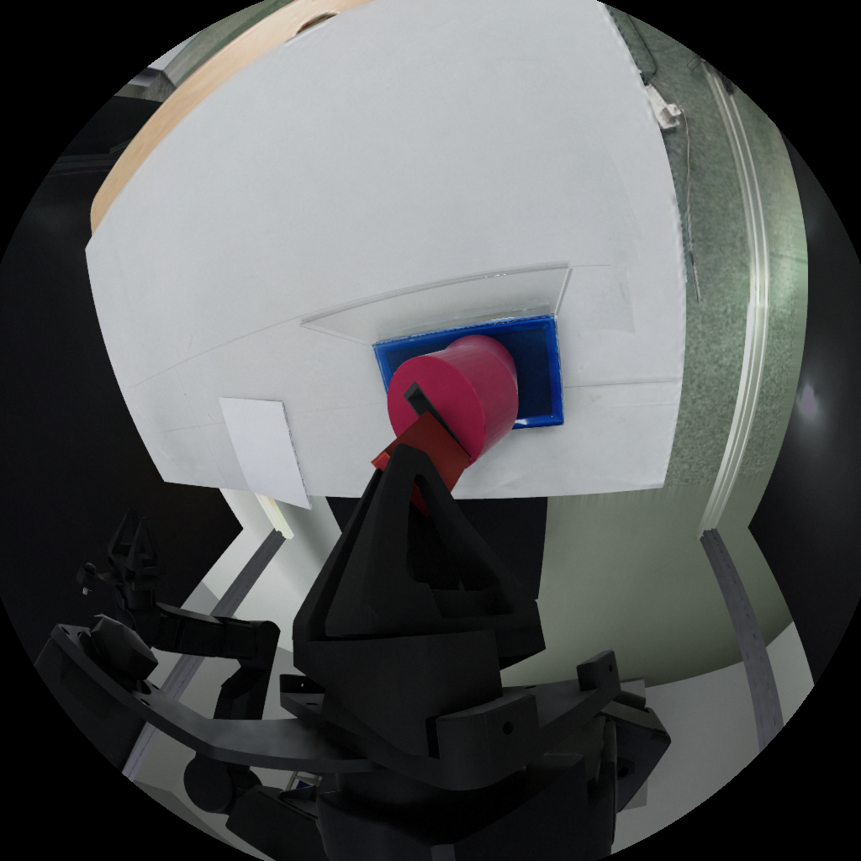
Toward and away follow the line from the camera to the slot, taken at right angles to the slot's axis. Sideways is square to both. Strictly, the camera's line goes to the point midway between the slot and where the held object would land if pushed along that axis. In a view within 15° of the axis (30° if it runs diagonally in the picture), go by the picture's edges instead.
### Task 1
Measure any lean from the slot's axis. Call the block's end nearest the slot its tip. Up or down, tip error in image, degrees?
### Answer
Up 10°
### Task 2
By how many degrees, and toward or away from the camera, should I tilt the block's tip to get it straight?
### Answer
11 degrees, toward the camera.
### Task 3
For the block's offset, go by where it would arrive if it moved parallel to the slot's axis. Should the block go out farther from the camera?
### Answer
Yes
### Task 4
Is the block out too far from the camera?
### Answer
No
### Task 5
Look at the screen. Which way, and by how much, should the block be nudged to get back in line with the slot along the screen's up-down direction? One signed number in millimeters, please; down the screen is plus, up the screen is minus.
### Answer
-12.7 mm
